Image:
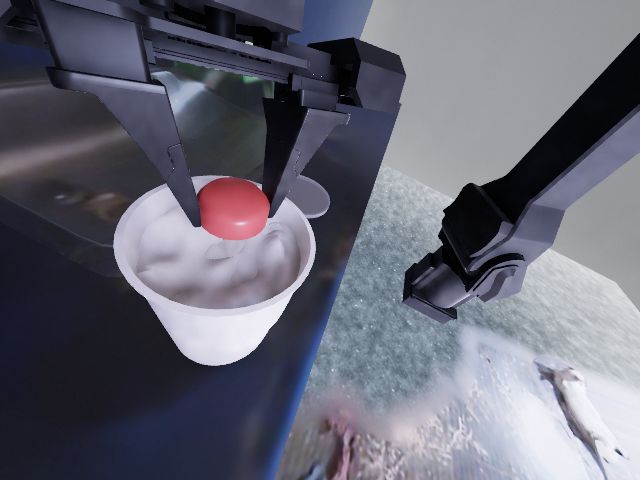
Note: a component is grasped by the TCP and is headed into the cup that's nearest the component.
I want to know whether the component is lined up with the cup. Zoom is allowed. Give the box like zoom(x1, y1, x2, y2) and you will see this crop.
zoom(80, 70, 390, 380)
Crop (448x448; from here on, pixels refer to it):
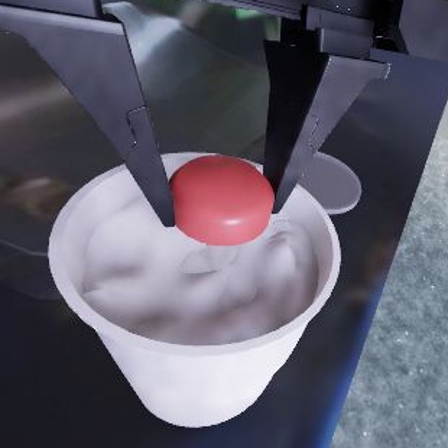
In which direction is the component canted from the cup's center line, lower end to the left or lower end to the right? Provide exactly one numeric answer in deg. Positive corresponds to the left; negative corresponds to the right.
0
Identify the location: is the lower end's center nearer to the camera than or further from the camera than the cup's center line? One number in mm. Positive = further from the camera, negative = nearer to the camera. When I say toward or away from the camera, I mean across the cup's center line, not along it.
9.8
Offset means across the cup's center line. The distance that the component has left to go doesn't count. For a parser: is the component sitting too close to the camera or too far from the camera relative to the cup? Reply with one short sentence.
It is too far from the camera.
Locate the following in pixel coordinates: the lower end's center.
(222, 209)
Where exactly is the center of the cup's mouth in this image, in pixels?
(217, 231)
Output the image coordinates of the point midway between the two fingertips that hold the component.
(219, 217)
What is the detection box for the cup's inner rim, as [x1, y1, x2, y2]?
[62, 157, 333, 345]
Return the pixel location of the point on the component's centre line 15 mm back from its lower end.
(224, 184)
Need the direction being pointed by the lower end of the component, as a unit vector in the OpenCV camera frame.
[-0.32, 0.63, 0.71]
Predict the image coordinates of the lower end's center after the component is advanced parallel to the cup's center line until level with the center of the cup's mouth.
(222, 215)
